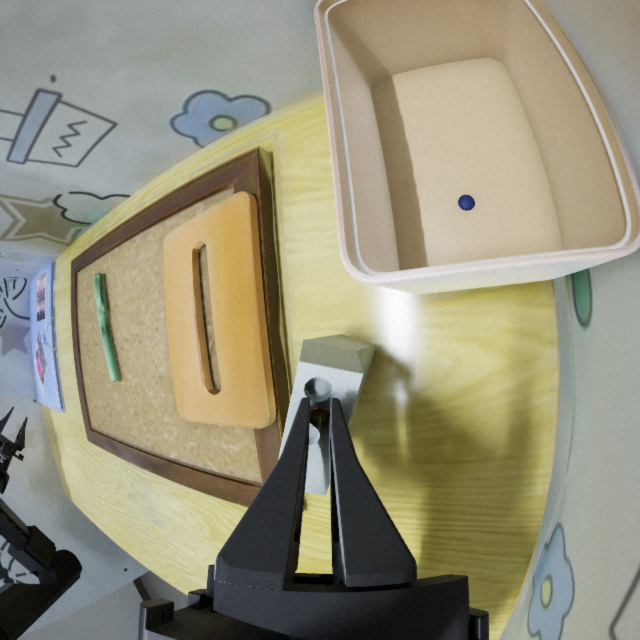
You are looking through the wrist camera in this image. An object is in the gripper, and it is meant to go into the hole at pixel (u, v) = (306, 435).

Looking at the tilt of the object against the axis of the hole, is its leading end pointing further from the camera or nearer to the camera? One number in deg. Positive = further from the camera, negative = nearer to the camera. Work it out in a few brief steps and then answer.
If it were straight, the object would be seen about 31° from end-on
It's seen about 40° from end-on
Its rear end leans 40 - 31 = 9° further from the camera, so its leading end points nearer to the camera
Answer: -9

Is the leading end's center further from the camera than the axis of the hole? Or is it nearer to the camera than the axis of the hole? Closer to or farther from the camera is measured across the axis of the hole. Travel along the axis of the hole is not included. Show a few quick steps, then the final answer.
Leading end at (319, 414), hole at (306, 435)
Gap along the axis ≈ 3.1 mm
Pushed straight in, it lands at (319, 411)
Its miss has a component of 24.7 px nearer to the camera
Scale that way ≈ 1.76 px/mm
Offset = 24.7 / 1.76 = 14.0 mm
Answer: nearer

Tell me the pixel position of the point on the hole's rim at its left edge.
(293, 434)

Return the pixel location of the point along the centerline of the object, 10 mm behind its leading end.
(319, 429)

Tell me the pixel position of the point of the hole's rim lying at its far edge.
(306, 445)

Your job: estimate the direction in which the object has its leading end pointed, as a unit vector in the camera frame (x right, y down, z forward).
[0.01, -0.38, 0.92]

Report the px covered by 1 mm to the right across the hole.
2.1
